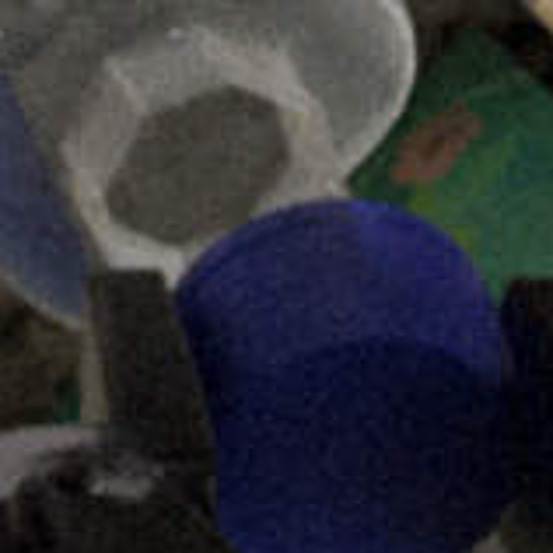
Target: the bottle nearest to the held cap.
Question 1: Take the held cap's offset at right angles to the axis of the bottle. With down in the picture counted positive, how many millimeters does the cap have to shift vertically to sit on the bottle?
-9.1 mm

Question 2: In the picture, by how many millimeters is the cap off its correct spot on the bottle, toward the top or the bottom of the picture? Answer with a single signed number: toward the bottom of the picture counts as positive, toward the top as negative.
+9.1 mm

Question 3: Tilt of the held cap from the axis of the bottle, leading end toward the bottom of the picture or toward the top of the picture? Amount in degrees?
Up, 3°

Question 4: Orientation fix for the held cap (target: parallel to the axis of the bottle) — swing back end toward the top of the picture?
Yes

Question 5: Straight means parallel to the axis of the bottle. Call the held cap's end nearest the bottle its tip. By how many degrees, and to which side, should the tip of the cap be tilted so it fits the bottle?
6° to the left
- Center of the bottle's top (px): (219, 198)
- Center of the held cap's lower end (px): (320, 353)
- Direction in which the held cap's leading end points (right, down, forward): [-0.02, -0.46, 0.89]
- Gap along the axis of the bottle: 17.7 mm
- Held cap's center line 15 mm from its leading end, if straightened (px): (370, 425)
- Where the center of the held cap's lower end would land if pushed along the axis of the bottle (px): (270, 282)
